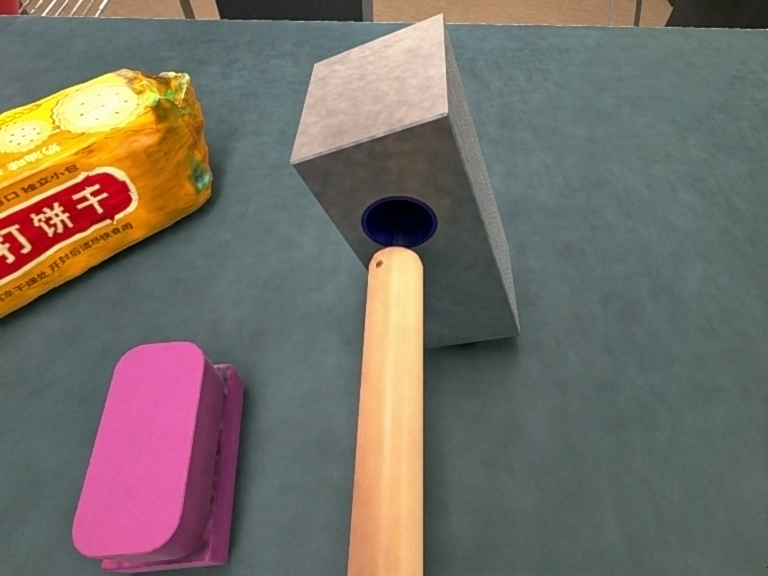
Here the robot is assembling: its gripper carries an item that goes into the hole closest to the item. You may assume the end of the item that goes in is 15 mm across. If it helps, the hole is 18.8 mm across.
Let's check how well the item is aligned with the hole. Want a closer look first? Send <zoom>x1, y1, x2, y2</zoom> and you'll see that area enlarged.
<zoom>300, 130, 630, 460</zoom>
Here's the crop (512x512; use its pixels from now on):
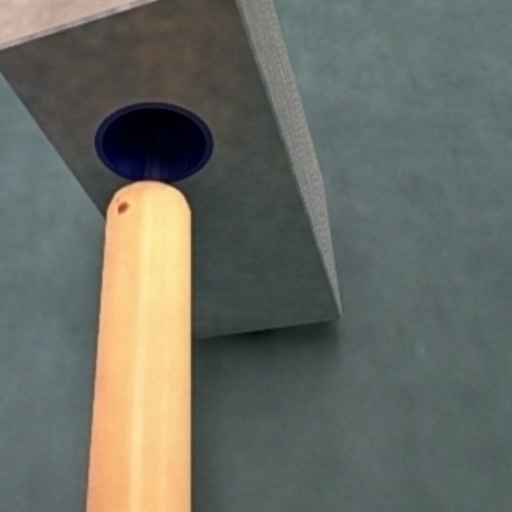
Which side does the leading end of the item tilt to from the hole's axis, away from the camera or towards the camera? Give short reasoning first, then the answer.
If it were straight, the item would be seen about 51° from end-on
It's seen about 56° from end-on
Its back end leans 56 - 51 = 5° away from the camera, so its leading end points towards the camera
Answer: Towards
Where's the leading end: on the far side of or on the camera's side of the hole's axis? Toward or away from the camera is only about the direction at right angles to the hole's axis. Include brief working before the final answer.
Leading end at (149, 191), hole at (153, 145)
Gap along the axis ≈ 6.4 mm
Pushed straight in, it lands at (150, 165)
Its miss has a component of 19.4 px away from the camera
Scale that way ≈ 3.67 px/mm
Offset = 19.4 / 3.67 = 5.3 mm
Answer: Far side
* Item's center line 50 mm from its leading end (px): (139, 474)
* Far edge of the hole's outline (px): (152, 179)
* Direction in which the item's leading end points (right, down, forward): [0.04, -0.87, 0.49]
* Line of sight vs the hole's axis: 47°
